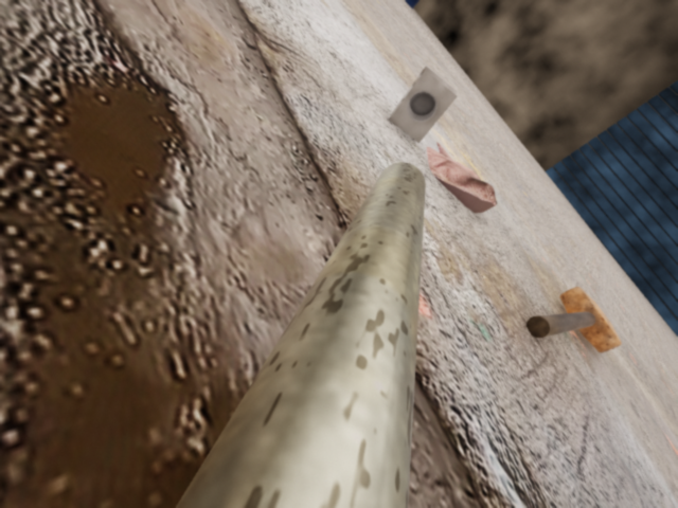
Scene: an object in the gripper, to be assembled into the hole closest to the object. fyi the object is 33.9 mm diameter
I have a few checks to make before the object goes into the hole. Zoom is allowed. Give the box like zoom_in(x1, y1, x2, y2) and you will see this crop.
zoom_in(270, 30, 550, 310)
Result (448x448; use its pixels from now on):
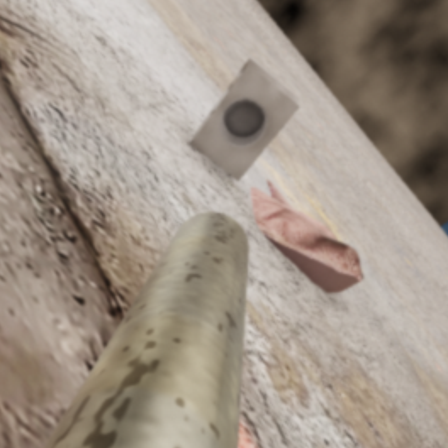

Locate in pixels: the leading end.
x=209, y=250

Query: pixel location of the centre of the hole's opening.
x=243, y=123

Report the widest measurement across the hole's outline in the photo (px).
46 px

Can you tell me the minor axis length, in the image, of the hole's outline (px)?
42 px

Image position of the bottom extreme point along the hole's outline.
x=240, y=145

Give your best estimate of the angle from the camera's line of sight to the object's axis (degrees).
14 degrees

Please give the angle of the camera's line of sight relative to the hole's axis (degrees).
10 degrees

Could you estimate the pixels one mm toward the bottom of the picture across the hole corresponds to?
1.3

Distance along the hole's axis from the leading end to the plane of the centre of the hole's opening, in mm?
Unclear from nearly end-on: about 250 to 304 mm. A look from the side would help.

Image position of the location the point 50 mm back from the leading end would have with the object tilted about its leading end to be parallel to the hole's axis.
x=198, y=300

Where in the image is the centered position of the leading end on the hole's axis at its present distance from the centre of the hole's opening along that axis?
x=221, y=241

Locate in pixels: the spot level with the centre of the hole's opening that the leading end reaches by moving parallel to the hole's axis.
x=236, y=128

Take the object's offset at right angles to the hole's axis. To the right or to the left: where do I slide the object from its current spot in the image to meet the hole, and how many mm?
To the right, 4.7 mm

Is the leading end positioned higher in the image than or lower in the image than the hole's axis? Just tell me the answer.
lower

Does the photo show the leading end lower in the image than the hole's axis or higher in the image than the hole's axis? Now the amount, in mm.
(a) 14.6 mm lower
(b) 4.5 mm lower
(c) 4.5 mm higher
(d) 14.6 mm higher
b

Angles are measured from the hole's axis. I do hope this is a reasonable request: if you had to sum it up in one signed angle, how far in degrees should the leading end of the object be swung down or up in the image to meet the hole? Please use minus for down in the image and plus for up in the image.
+9°

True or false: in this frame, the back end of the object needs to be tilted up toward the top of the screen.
False
